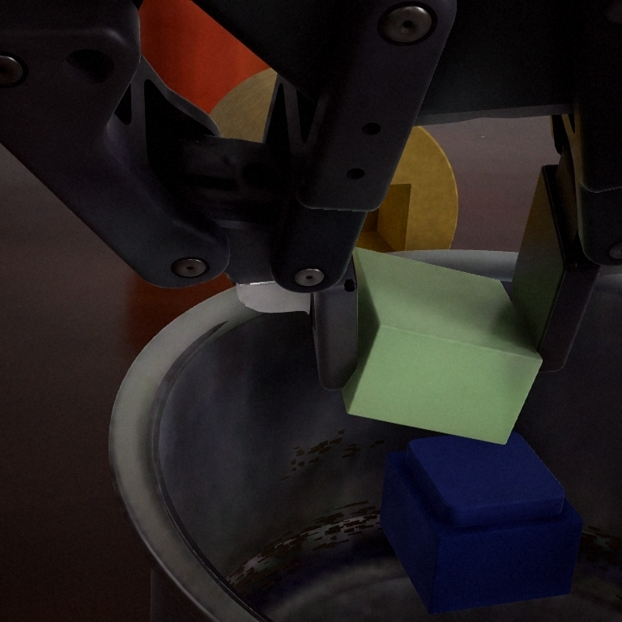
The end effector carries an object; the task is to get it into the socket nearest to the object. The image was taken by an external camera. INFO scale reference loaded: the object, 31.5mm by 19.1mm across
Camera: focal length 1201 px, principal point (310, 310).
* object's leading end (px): (412, 304)
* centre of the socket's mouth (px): (343, 226)
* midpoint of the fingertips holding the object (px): (434, 336)
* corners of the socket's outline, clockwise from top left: (279, 190), (411, 183), (403, 261), (274, 270)
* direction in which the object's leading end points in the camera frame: [-0.11, -0.48, 0.87]
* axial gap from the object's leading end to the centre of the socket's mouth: 46.6 mm
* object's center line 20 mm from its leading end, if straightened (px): (451, 350)
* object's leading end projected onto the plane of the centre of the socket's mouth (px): (340, 217)
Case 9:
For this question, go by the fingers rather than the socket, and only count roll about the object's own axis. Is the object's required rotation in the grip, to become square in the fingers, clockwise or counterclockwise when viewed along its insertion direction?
Counterclockwise
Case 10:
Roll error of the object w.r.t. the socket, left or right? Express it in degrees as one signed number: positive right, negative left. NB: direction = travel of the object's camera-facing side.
13
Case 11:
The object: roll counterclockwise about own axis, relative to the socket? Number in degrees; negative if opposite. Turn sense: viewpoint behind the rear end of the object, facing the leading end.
-13
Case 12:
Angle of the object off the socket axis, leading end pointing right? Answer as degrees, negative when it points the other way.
11
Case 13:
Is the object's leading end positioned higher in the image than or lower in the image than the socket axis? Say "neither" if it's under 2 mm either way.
higher
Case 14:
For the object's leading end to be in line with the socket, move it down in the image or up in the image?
down
